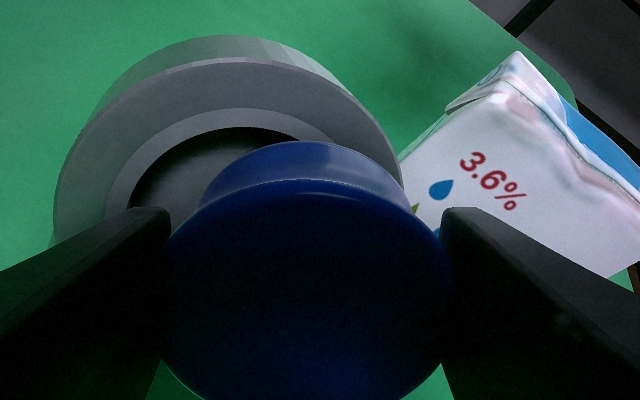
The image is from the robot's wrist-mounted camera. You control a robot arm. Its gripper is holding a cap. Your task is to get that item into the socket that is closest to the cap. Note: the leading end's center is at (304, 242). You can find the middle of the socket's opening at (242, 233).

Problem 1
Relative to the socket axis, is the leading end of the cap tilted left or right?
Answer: Right

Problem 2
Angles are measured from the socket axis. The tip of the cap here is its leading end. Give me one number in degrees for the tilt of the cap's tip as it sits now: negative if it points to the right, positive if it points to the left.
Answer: -11°
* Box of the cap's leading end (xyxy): [193, 139, 414, 324]
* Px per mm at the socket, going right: 5.0
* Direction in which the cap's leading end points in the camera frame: [-0.02, -0.49, 0.87]
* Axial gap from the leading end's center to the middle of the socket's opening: 0.72 cm
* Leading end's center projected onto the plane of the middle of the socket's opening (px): (298, 223)
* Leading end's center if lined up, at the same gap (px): (245, 252)
